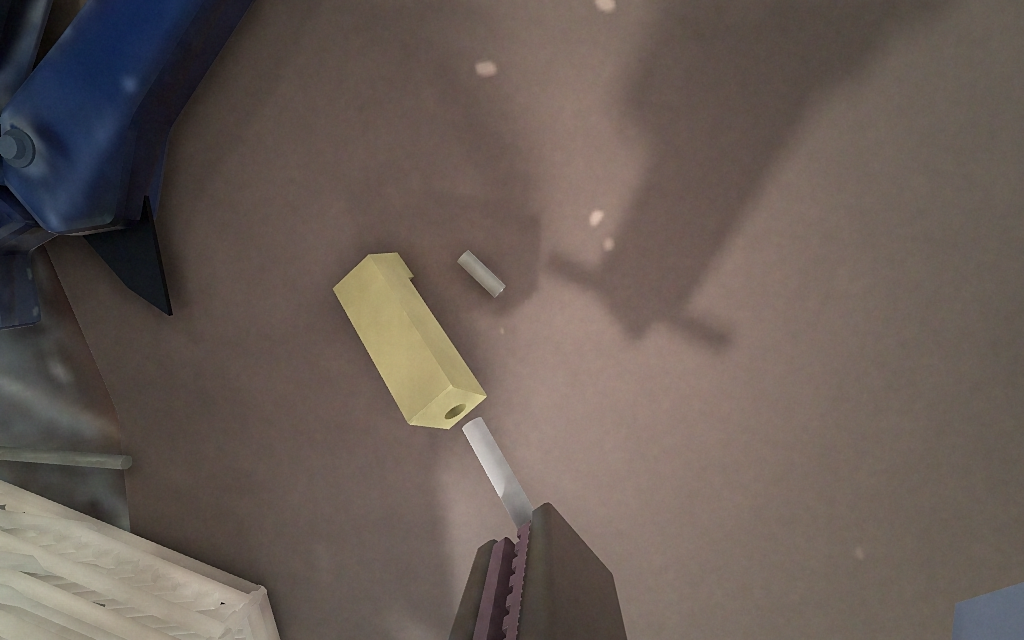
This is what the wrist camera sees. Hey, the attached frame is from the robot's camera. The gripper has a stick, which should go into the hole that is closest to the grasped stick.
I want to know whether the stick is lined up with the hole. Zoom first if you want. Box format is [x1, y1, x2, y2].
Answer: [400, 300, 630, 530]
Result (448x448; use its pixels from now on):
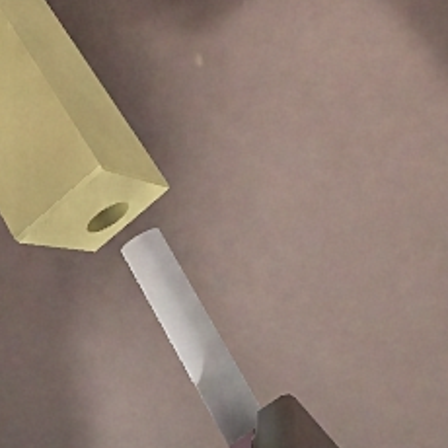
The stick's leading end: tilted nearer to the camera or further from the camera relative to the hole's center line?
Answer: Nearer
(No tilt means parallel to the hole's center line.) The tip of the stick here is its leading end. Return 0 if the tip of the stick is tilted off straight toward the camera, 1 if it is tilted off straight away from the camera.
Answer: 0
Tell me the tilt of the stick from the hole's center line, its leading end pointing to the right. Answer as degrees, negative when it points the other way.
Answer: 3
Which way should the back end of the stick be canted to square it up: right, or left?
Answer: It should be canted right.
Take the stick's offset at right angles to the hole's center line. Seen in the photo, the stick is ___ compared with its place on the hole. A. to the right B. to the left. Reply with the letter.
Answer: A
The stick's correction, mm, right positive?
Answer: -1.7 mm
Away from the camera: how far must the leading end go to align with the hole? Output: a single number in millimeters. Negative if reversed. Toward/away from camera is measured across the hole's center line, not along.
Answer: 4.6
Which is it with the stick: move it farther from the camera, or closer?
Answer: Move it farther from the camera, 4.6 mm.
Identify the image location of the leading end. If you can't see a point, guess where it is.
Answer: (140, 240)
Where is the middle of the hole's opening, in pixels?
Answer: (108, 217)
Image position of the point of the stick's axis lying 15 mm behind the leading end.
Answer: (208, 361)
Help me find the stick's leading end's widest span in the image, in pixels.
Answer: 43
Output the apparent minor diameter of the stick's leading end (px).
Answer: 10
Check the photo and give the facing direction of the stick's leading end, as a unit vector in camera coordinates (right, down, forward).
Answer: [-0.51, -0.78, 0.36]
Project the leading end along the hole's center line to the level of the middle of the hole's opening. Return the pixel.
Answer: (112, 196)
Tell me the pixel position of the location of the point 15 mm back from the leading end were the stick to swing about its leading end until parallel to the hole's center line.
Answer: (213, 355)
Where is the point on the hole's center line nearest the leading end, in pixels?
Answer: (134, 259)
